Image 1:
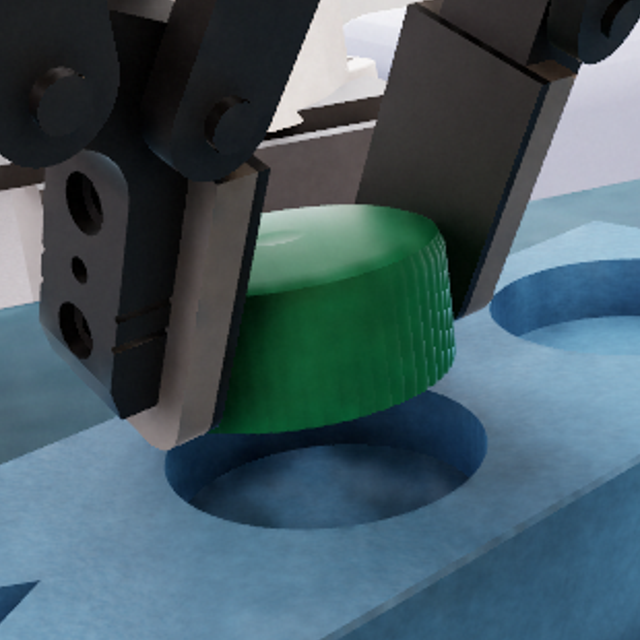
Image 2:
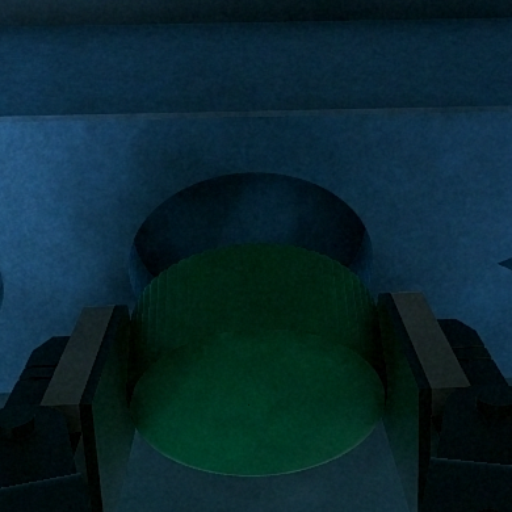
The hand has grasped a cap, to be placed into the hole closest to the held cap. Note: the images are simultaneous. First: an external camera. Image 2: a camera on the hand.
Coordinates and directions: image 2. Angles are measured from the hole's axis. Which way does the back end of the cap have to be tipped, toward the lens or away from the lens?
Toward the lens

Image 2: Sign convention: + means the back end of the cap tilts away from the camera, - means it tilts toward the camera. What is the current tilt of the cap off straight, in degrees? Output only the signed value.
+4

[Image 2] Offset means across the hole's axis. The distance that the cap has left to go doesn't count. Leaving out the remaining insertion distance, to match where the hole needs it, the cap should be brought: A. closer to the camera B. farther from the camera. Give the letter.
A

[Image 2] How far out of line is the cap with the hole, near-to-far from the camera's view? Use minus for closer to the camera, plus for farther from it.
+4.3 mm
